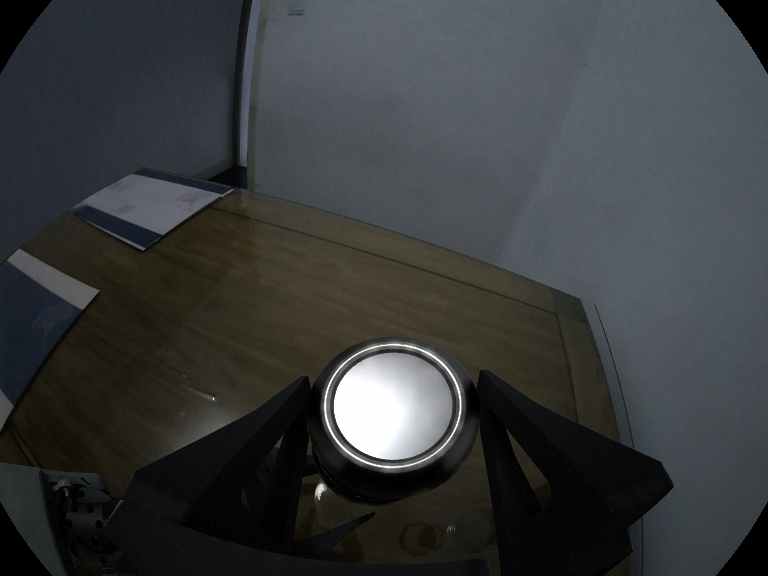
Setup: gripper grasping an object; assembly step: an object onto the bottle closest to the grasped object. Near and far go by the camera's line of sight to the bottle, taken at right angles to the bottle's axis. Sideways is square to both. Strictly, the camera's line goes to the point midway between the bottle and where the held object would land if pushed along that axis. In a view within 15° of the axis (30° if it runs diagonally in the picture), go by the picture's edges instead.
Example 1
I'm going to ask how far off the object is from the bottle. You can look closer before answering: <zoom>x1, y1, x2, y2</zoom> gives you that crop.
<zoom>270, 290, 520, 540</zoom>
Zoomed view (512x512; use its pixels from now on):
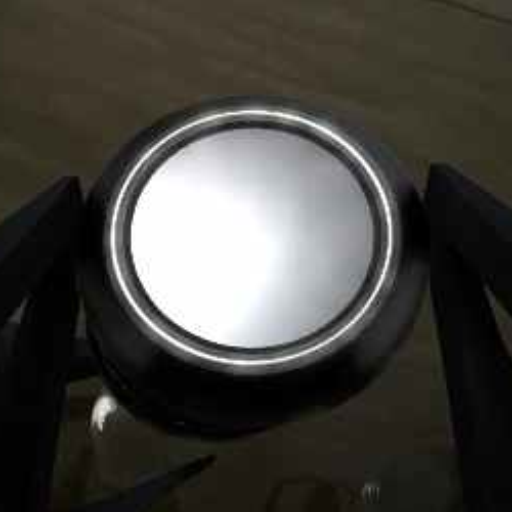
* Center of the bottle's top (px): x=218, y=310
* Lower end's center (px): x=252, y=254
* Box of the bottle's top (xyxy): [85, 199, 344, 436]
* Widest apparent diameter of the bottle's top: 264 px
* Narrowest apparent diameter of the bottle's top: 235 px
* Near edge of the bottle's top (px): x=152, y=420
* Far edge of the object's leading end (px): x=317, y=122
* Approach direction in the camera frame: [-0.20, 0.74, 0.65]
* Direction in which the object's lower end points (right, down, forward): [0.03, 0.70, 0.71]
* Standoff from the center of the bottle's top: 31 mm
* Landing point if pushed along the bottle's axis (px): x=221, y=310
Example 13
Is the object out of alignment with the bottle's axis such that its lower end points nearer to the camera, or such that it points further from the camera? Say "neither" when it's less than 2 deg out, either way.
Further
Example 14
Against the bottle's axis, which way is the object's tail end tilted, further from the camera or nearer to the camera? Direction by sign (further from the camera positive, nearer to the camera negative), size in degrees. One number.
-10
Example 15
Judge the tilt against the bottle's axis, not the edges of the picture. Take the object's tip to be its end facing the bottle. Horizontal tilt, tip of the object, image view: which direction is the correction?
Left
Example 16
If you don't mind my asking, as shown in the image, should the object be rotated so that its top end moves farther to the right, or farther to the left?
Its top end should move 10° farther to the right.
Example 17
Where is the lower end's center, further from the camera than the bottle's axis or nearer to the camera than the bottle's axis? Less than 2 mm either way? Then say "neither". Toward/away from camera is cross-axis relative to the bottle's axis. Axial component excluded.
neither
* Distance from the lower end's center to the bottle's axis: 1 mm
